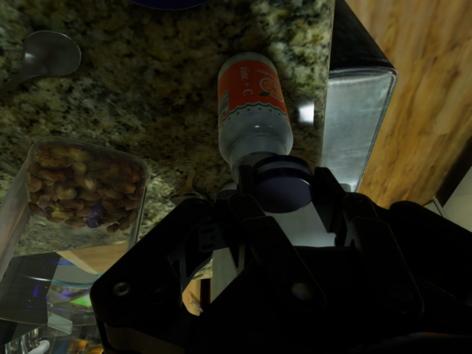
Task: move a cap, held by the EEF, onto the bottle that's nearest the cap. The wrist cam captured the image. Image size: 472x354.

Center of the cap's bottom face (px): (279, 176)
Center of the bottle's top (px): (259, 171)
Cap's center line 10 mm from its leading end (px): (280, 189)
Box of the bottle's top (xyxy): [230, 151, 288, 189]
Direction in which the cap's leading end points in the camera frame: [0.01, -0.77, 0.64]
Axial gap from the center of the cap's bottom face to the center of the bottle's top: 4.9 mm
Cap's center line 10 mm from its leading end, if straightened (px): (281, 189)
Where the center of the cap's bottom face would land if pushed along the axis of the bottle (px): (278, 170)

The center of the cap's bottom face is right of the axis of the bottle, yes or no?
Yes

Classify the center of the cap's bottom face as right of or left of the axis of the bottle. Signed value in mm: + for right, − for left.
11.6

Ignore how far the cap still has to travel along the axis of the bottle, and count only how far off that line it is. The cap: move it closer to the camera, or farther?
Closer

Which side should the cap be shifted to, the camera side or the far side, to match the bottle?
The camera side, 2.2 mm.

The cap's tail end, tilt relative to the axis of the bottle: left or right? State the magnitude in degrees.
Left, 4°

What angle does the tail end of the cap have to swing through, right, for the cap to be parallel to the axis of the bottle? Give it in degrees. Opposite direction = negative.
4
